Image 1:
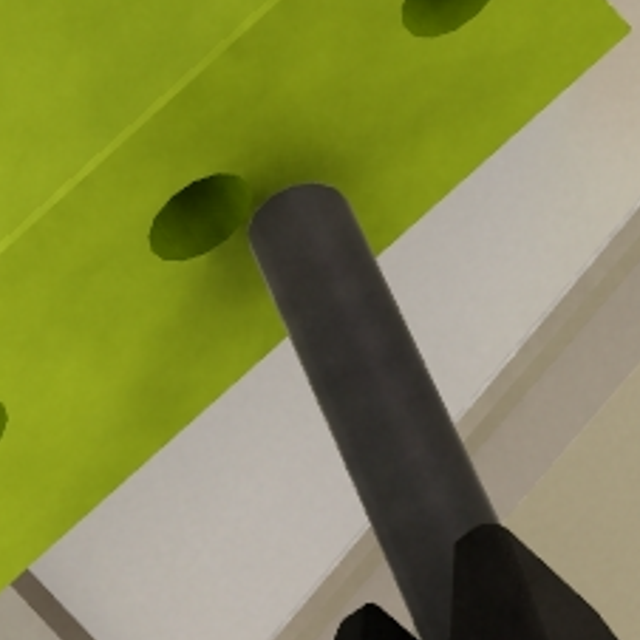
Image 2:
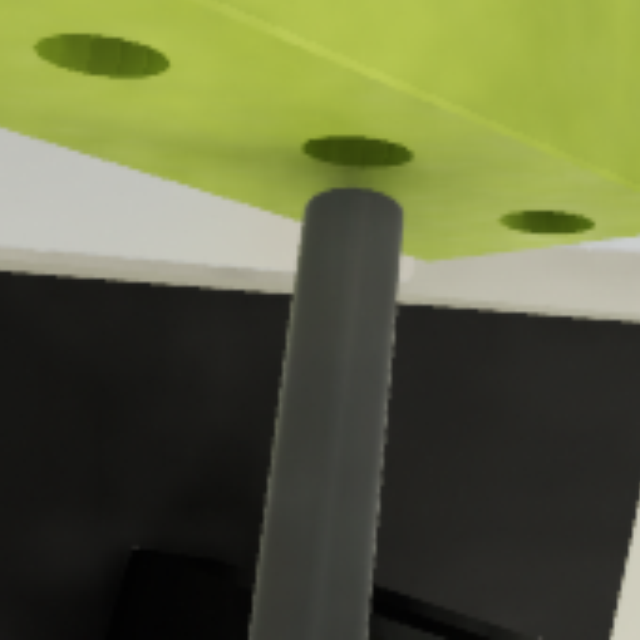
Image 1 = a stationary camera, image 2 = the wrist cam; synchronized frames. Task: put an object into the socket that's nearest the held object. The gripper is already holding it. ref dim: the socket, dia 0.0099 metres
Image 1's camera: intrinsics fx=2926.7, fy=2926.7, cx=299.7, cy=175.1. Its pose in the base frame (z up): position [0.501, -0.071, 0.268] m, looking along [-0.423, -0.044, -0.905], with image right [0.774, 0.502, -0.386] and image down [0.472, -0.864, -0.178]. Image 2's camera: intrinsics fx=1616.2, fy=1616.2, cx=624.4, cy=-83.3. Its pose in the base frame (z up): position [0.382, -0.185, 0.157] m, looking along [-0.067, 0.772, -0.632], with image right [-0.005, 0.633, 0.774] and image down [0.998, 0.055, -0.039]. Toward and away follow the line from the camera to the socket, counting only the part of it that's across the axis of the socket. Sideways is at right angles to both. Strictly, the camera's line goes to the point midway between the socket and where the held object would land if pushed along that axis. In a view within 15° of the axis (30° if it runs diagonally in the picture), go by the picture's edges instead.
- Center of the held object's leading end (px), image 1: (295, 216)
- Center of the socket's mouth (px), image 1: (200, 217)
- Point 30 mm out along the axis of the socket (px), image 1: (385, 473)
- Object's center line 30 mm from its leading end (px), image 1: (418, 487)
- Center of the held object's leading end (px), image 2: (355, 205)
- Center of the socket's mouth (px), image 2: (357, 152)
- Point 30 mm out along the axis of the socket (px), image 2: (320, 515)
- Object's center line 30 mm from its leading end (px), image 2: (318, 546)
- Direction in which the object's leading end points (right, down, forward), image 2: [0.00, -0.81, 0.59]
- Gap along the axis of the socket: 2.9 mm
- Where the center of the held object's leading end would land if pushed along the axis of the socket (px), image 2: (358, 175)
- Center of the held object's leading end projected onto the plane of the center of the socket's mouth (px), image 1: (278, 194)
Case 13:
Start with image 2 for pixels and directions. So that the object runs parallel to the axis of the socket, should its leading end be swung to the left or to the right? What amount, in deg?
Left, 0.3°
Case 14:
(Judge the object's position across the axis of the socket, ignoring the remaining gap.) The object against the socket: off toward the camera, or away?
away
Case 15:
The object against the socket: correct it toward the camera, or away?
toward the camera
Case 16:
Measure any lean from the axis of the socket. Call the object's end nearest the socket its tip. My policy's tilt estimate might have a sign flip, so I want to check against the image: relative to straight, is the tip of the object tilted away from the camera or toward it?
The tip is tilted away from the camera.
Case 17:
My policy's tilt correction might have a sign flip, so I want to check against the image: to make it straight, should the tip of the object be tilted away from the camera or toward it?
The tip should be tilted toward the camera.
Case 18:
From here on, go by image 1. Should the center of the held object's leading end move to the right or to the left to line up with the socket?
Left
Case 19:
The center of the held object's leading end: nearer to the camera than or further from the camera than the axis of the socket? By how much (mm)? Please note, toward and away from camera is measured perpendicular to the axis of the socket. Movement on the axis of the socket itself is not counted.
Further, 4.1 mm
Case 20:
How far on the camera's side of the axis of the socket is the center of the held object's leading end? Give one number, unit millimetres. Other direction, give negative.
-4.1
